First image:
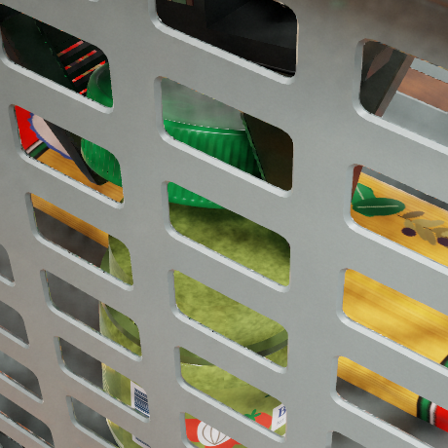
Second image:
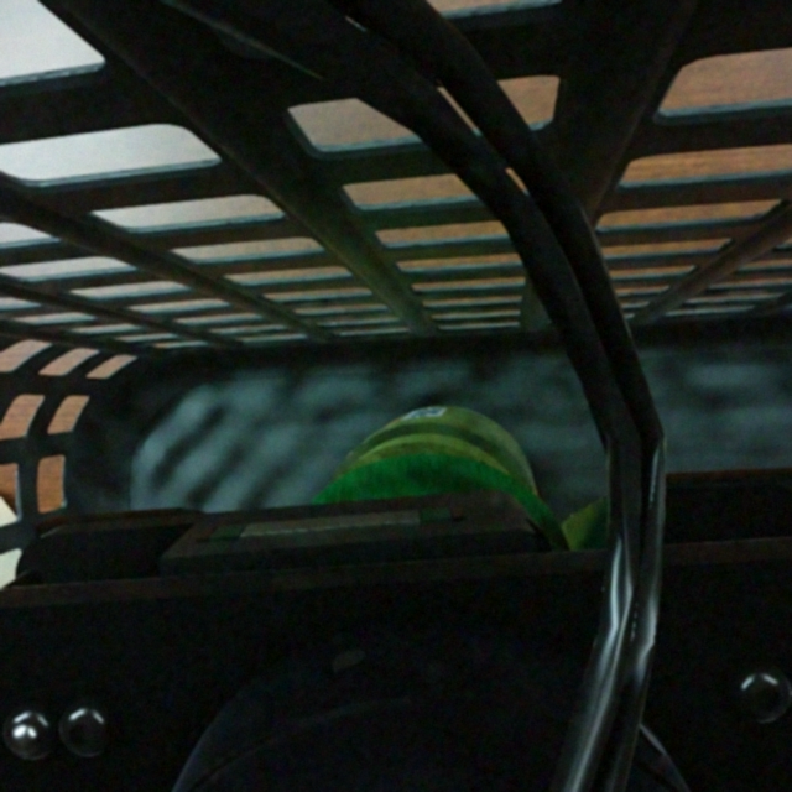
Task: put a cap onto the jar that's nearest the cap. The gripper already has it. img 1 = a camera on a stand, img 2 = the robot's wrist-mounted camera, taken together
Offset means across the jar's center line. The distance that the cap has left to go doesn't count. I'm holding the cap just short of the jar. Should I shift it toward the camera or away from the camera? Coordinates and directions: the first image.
I should shift it toward the camera.
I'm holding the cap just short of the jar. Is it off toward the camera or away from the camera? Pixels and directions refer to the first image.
It's off away from the camera.
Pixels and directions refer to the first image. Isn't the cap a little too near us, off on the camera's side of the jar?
No
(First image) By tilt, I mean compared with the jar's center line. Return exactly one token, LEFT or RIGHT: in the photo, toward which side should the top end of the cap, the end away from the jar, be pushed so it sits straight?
LEFT
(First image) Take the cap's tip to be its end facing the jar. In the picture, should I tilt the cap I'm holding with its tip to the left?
No
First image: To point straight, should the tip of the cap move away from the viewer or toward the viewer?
away
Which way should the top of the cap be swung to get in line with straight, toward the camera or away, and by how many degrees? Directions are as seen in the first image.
Toward the camera, 18°
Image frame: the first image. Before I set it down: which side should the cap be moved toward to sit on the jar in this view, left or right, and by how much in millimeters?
Right, 3.0 millimeters
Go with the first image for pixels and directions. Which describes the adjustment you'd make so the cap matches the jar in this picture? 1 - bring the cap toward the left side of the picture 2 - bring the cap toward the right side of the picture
2
